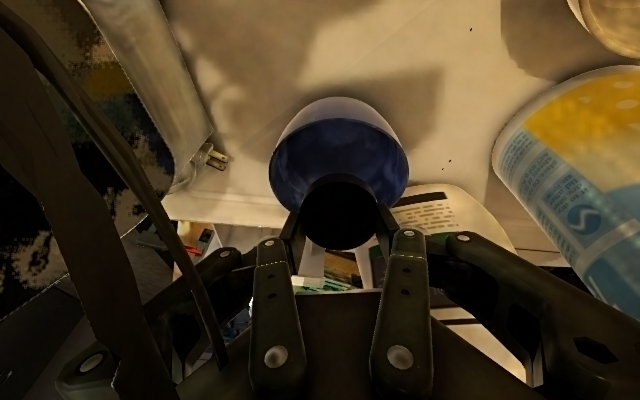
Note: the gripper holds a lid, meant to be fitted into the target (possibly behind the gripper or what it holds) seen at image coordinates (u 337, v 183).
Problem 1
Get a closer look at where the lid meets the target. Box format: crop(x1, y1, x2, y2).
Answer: crop(180, 20, 480, 320)
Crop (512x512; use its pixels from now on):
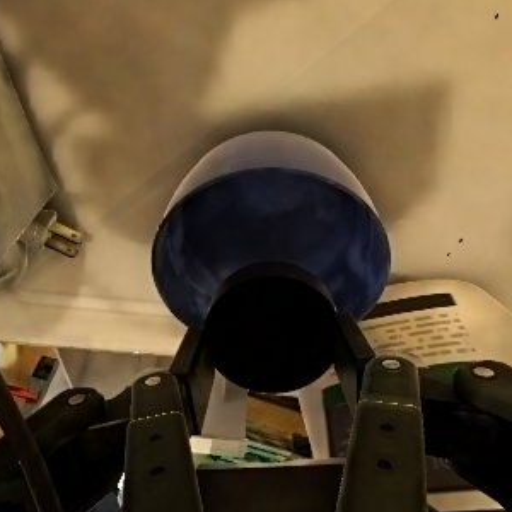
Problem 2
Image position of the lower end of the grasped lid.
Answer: (271, 319)
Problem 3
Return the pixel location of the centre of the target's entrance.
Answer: (268, 279)
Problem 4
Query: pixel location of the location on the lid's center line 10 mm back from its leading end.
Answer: (271, 333)
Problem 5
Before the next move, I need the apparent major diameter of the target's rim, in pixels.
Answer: 231 px
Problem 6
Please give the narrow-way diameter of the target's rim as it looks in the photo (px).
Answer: 178 px
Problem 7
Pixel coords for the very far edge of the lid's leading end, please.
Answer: (271, 371)
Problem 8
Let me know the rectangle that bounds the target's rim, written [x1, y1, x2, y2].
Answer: [155, 171, 386, 351]
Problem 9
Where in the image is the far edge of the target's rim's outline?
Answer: (269, 351)
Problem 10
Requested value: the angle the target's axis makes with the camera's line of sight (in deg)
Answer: 41.0°
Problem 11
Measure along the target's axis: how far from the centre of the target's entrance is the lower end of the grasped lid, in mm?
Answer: 30 mm
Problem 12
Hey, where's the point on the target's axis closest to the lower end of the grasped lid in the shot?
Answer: (268, 329)
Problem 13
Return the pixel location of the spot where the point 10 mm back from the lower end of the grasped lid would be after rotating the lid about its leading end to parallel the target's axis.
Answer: (271, 339)
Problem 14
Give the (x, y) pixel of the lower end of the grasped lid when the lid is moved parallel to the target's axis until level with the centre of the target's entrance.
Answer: (270, 270)
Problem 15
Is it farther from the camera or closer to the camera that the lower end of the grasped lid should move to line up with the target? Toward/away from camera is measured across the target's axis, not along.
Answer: farther
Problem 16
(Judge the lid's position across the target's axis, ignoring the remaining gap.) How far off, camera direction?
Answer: 5 mm too close to the camera.
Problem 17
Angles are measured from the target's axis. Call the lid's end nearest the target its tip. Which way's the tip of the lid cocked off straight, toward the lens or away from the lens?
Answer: Away
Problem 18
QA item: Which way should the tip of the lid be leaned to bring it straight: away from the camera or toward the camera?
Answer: The tip should be leaned 18.0° toward the camera.
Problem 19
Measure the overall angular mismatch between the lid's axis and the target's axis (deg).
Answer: 18.0°
